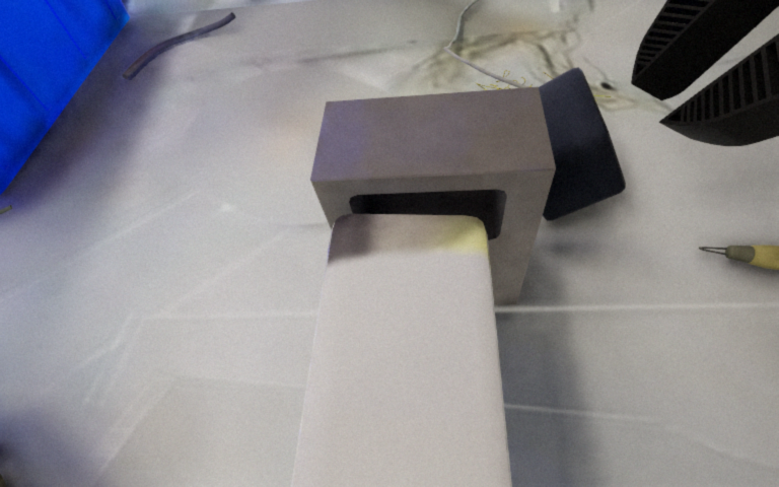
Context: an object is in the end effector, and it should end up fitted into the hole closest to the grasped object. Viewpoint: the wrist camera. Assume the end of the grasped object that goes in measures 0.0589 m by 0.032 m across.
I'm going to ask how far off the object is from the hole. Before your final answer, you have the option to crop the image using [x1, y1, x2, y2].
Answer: [120, 7, 600, 487]
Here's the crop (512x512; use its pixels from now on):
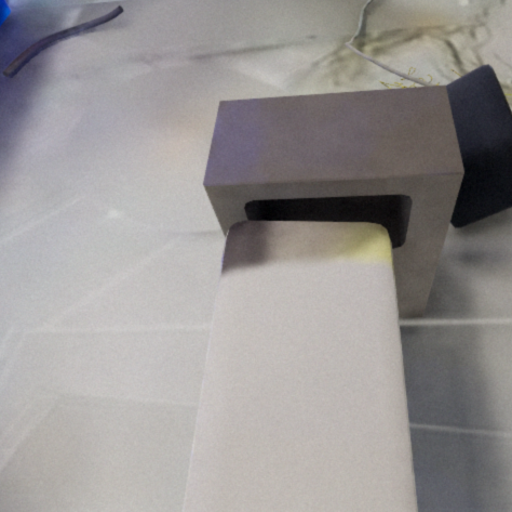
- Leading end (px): [307, 241]
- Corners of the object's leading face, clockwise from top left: [234, 216], [383, 219], [371, 264], [243, 261]
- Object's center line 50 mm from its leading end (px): [304, 369]
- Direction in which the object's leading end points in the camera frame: [0.04, -0.83, 0.55]
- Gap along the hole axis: 6 mm
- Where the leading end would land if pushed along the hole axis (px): [308, 230]
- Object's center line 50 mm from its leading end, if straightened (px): [303, 370]
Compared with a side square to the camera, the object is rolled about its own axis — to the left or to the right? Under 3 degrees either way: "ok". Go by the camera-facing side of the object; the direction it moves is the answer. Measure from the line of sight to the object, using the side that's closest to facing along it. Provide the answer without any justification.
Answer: ok
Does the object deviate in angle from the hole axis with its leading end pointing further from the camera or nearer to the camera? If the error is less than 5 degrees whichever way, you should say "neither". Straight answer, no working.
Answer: neither
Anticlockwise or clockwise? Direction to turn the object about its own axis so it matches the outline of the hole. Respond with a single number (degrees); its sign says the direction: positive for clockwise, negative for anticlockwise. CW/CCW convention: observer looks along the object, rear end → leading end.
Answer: -6
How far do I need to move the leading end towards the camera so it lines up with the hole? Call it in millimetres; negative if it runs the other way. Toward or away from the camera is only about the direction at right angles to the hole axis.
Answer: 3
